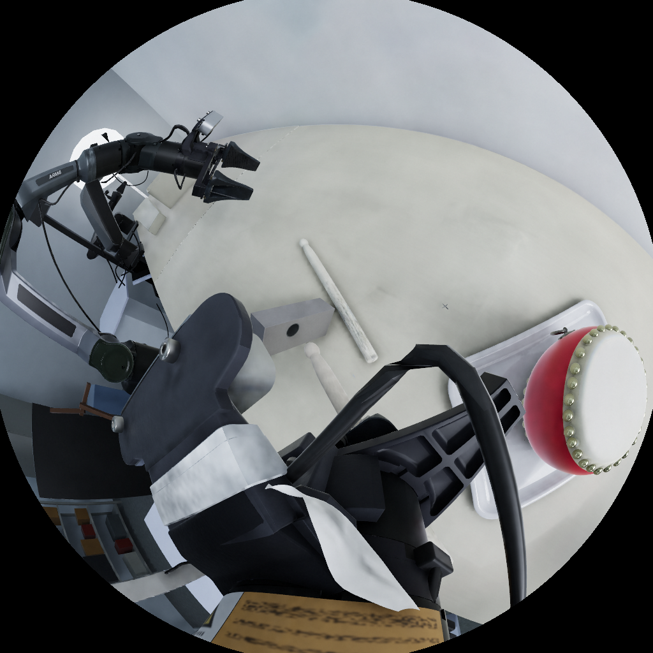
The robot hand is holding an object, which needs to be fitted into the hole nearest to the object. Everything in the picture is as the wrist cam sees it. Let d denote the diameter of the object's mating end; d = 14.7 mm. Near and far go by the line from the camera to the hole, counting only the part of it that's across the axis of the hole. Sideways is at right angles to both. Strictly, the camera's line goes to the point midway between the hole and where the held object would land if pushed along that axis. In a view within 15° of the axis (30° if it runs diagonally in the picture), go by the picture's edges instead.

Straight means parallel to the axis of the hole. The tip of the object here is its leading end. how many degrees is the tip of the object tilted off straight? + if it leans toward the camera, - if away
-13°
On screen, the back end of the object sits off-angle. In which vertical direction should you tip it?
Up
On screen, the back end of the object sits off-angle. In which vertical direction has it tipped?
Down
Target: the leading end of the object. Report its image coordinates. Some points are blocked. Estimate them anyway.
(308, 344)
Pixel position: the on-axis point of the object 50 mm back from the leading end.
(329, 382)
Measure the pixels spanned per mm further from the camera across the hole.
0.5
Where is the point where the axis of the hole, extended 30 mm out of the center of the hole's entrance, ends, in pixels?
(311, 347)
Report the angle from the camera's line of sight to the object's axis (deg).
49 degrees
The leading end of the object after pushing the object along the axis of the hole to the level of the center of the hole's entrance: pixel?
(293, 330)
